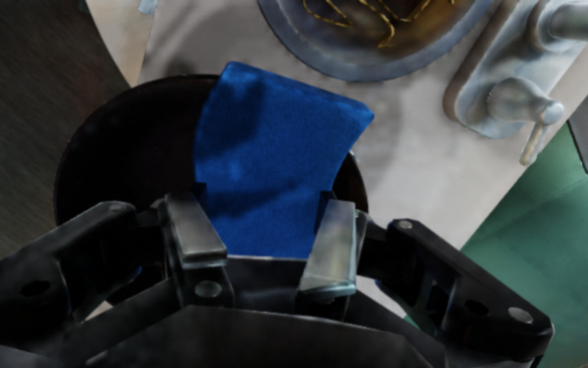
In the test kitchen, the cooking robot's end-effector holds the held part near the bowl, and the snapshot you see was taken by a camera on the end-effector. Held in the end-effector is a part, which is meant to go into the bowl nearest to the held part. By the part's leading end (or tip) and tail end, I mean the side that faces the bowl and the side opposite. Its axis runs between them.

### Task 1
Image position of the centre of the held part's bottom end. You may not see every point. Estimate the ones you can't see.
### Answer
(264, 190)
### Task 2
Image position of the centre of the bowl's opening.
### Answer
(215, 235)
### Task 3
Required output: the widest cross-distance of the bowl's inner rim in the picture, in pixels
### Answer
309
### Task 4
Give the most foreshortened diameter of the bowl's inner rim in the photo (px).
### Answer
257
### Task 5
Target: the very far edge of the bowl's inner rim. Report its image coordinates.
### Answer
(206, 338)
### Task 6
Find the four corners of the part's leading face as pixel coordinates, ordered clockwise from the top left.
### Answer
(208, 56), (369, 92), (303, 282), (185, 265)
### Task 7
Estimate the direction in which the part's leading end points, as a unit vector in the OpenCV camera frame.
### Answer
[-0.03, -0.51, 0.86]
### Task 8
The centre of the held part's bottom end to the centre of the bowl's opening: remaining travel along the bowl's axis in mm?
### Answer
6.3 mm
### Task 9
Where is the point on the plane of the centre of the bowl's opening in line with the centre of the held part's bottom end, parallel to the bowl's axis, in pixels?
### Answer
(264, 185)
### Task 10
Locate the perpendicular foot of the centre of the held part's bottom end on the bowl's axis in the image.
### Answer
(214, 242)
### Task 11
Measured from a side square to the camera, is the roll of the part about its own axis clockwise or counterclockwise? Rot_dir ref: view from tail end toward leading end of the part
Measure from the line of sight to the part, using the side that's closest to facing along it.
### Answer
Clockwise
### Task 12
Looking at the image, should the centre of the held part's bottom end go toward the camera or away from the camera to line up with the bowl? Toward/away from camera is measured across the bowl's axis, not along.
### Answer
Away
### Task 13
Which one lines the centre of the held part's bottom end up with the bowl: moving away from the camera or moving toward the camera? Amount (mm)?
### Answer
34.7 mm away
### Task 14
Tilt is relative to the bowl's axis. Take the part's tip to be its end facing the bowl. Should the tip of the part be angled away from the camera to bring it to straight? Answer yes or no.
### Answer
yes
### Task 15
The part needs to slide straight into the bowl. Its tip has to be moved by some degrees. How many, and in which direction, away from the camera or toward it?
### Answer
2.2 degrees, away from the camera.
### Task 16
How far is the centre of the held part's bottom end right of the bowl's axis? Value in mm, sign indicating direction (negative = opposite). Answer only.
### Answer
22.6
